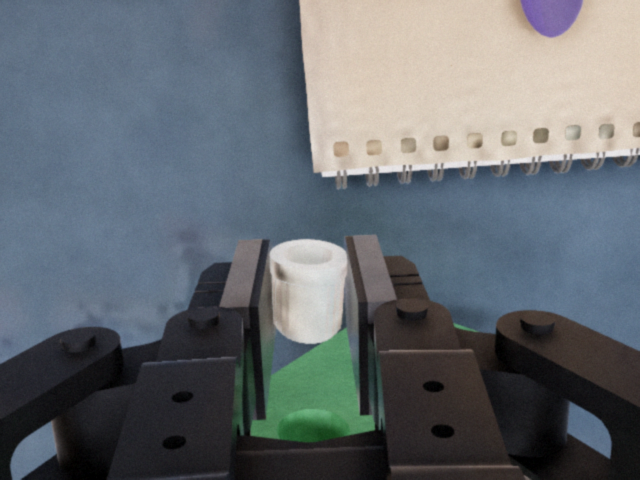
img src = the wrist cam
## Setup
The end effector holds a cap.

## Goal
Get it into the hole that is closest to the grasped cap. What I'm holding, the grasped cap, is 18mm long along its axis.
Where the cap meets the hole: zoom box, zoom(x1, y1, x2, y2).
zoom(130, 120, 490, 480)
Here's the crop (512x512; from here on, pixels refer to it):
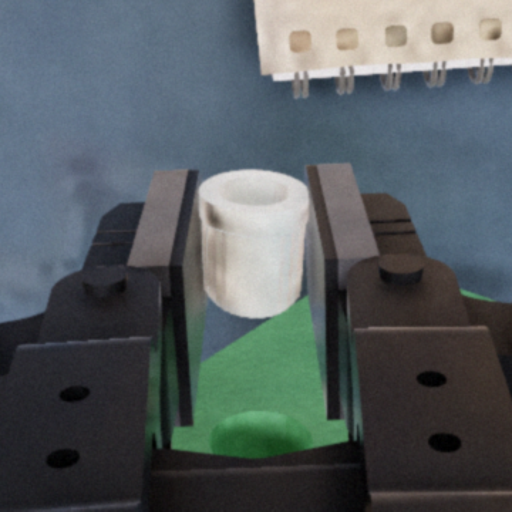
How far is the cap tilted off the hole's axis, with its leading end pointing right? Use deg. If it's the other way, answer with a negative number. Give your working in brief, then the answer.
Leading end at [252, 299]
10 mm back along its center line: [254, 239]
If it were straight, that would be at [253, 239]
The difference has a component of 1.0 px right
At about 6.82 px/mm, that's 1.0 / 6.82 = 0.1 mm
Its rear end leans asin(0.1 / 10) = 1° that way, so its leading end points left
Final answer: -1
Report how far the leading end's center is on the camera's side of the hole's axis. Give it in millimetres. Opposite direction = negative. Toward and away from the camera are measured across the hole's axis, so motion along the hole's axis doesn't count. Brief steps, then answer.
Leading end at [252, 299], hole at [261, 441]
Gap along the axis ≈ 23.8 mm
Pushed straight in, it lands at [250, 431]
Its miss has a component of 9.4 px farther from the camera
Scale that way ≈ 3.86 px/mm
Offset = 9.4 / 3.86 = 2.4 mm
Final answer: -2.4
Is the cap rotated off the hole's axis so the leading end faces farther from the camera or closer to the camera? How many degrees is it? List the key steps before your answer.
Leading end at [252, 299]
10 mm back along its center line: [254, 239]
If it were straight, that would be at [253, 239]
The difference has a component of 0.1 px closer to the camera
At about 2.97 px/mm, that's 0.1 / 2.97 = 0.0 mm
Its rear end leans asin(0.0 / 10) = 0° that way
Final answer: 0°
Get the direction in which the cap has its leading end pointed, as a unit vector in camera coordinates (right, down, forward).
[-0.03, 0.93, 0.38]
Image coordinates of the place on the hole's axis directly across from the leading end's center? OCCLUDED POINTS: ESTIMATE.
[263, 307]
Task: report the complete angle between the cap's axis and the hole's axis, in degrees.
1°
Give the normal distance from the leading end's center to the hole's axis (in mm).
3.0 mm
